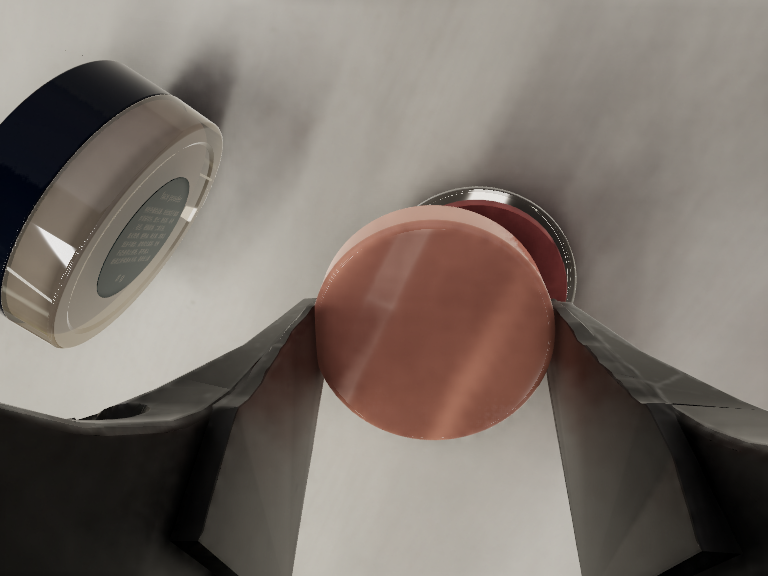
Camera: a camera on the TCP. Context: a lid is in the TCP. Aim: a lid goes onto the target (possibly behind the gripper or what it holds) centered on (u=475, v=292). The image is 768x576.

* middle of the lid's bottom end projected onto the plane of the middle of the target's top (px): (435, 289)
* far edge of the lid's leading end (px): (424, 412)
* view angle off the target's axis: 22°
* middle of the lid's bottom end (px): (431, 315)
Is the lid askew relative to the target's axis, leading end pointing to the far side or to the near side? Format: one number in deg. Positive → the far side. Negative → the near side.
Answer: 1
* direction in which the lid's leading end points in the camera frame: [0.07, -0.36, 0.93]
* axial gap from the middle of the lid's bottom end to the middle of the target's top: 17.4 mm
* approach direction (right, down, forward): [0.14, -0.37, 0.92]
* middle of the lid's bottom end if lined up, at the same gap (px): (474, 318)
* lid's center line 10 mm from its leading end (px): (431, 333)
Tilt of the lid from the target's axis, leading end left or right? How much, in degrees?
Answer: 4° left
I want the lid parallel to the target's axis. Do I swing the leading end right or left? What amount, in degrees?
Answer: 4° right
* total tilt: 4°
